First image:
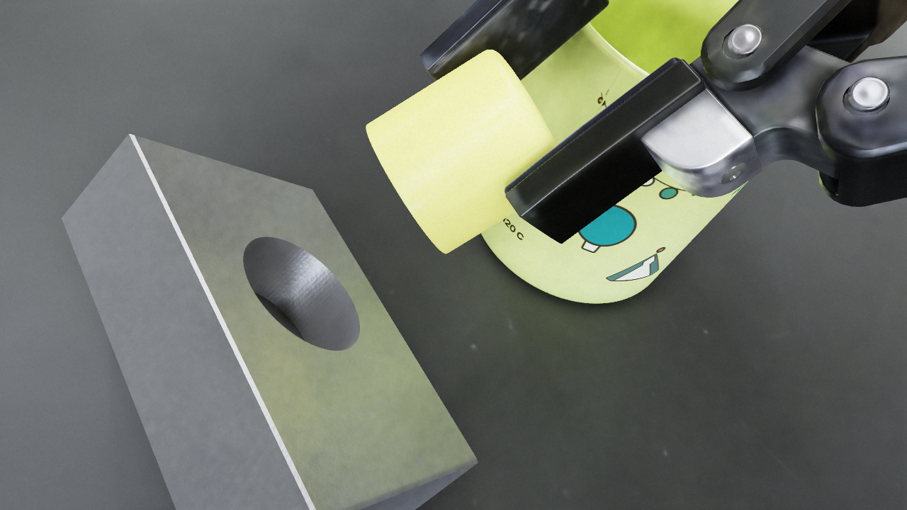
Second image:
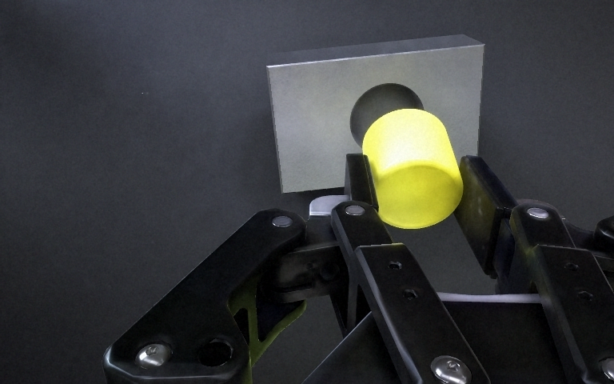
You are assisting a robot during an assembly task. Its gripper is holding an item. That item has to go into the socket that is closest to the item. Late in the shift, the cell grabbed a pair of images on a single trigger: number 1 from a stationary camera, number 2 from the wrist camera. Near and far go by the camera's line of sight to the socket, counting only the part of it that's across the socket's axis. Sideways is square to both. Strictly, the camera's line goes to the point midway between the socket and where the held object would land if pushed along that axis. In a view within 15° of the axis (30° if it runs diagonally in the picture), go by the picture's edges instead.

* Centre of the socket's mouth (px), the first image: (305, 291)
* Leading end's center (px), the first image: (407, 189)
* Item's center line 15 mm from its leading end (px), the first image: (470, 151)
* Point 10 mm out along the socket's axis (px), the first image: (334, 263)
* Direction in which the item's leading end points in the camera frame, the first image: [-0.85, 0.51, 0.11]
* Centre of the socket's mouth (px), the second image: (387, 120)
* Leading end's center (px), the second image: (404, 145)
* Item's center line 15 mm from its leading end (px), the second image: (410, 170)
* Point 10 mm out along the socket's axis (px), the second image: (392, 128)
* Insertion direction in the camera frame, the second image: [-0.06, -0.43, 0.90]
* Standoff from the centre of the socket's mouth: 0.034 m
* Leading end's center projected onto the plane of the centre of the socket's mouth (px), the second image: (385, 117)
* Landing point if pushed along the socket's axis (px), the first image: (301, 293)
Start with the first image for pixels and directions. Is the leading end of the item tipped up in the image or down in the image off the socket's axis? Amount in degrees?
12° up
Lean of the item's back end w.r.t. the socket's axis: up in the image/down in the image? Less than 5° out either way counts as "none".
Down
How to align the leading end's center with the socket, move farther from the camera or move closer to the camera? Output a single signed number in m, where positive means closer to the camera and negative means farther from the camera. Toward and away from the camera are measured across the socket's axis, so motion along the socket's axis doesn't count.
-0.002
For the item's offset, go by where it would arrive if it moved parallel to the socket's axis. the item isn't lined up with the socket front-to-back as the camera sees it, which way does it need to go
back, away from the camera
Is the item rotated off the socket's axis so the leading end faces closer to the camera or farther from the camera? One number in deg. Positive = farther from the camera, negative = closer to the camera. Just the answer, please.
-9
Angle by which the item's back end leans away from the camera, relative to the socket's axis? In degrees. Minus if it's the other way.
9
